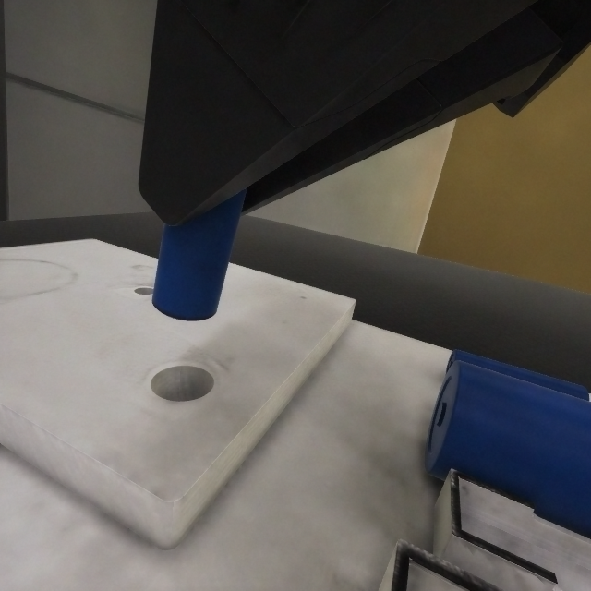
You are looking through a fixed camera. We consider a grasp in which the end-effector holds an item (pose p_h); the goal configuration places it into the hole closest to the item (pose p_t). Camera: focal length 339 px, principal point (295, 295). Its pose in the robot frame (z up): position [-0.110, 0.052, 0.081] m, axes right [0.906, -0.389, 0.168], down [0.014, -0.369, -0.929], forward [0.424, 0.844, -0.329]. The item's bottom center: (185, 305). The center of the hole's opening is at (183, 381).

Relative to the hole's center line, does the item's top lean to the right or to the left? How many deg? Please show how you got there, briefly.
Bottom at (185, 305)
20 mm back along its center line: (200, 230)
If it were straight, that would be at (190, 227)
The difference has a component of 10.3 px to the right
At about 4.49 px/mm, that's 10.3 / 4.49 = 2.3 mm
Its top leans asin(2.3 / 20) = 7° that way, so its bottom points to the left
Final answer: right, 7°

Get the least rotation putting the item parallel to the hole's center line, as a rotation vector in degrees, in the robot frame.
[-6, -6, 0]

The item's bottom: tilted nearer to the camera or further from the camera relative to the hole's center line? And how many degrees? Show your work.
If it were straight, the item would be seen about 67° from end-on
It's seen about 62° from end-on
Its top leans 67 - 62 = 5° nearer to the camera, so its bottom points further from the camera
Final answer: further, 5°

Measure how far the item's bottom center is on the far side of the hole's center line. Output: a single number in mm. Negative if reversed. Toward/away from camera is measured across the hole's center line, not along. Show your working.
Bottom at (185, 305), hole at (183, 381)
Gap along the axis ≈ 25.3 mm
Pushed straight in, it lands at (179, 389)
Its miss has a component of 7.5 px nearer to the camera
Scale that way ≈ 2.12 px/mm
Offset = 7.5 / 2.12 = 3.5 mm
Final answer: -3.5

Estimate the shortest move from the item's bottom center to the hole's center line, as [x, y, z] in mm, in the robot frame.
[1.3, 3.4, 0.0]

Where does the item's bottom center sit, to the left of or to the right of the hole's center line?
left

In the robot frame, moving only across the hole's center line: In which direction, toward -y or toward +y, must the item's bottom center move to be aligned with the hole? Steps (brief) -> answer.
Move to the right ≈ 0.8 mm, along [0.99, -0.14, 0.00]
Move further from the camera ≈ 3.5 mm, along [0.14, 0.99, 0.00]
y: 0.8 × -0.14 + 3.5 × 0.99 = 3.4 mm
Final answer: +y

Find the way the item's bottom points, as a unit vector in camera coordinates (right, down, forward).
[-0.30, 0.88, 0.37]

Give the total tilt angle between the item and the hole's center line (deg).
8°
